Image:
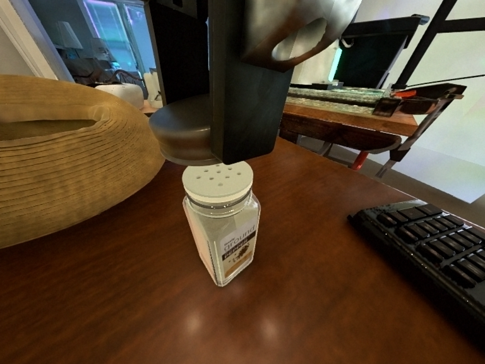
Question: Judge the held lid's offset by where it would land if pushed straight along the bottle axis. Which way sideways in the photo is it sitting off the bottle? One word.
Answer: left
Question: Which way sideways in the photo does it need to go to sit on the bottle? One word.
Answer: right
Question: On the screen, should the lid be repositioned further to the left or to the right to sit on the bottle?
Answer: It should be repositioned further to the right.
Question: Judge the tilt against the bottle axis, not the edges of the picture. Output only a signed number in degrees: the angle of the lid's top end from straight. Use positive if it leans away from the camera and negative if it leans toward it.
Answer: -5.3
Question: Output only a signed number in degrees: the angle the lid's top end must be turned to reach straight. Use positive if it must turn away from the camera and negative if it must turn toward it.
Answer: 5.3
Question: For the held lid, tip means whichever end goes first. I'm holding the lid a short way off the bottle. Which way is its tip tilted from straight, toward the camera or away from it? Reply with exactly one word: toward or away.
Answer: away
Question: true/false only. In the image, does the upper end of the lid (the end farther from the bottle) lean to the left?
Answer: true
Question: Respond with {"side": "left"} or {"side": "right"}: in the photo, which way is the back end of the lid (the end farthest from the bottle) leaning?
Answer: {"side": "left"}
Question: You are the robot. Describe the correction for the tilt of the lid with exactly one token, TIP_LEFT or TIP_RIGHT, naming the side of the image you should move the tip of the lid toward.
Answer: TIP_LEFT
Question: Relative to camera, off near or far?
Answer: Near
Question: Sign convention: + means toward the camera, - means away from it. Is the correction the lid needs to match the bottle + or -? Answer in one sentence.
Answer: The correction is -.
